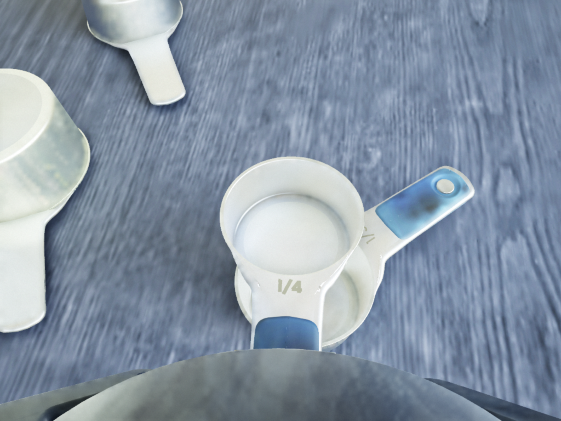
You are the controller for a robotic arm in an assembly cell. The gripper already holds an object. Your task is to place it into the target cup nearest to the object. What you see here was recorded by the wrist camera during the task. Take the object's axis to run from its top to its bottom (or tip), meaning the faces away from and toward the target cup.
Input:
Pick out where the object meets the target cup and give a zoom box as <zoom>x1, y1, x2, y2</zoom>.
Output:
<zoom>100, 130, 390, 420</zoom>
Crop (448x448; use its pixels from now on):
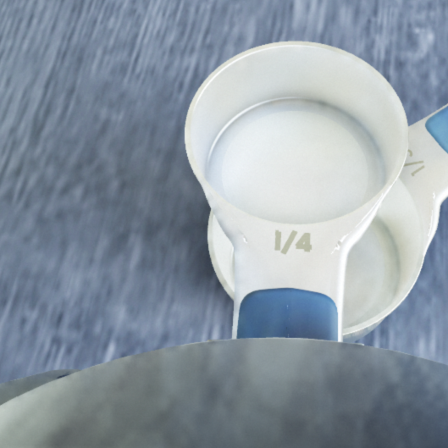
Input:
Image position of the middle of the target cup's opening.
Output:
[316, 228]
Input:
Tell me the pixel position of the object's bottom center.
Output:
[294, 172]
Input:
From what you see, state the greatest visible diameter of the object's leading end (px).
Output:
183 px
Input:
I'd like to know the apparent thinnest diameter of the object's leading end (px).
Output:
159 px
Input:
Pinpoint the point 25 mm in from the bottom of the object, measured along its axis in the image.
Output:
[296, 127]
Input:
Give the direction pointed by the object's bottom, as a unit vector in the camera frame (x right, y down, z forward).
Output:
[0.00, 0.55, 0.84]
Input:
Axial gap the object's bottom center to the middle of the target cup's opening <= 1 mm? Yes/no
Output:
no
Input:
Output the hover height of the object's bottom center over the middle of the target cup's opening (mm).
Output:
11 mm
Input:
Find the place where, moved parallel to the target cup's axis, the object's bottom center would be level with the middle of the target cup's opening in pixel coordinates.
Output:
[294, 189]
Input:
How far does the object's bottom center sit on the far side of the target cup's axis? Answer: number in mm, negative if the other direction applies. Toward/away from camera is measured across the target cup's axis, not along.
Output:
13
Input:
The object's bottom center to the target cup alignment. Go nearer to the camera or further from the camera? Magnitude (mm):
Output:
nearer, 13 mm
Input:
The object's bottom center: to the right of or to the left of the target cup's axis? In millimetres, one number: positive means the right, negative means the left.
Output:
-7
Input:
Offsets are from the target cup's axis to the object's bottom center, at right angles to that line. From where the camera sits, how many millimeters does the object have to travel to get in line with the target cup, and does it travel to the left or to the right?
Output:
7 mm, to the right
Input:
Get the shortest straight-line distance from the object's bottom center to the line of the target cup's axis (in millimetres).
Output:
15 mm
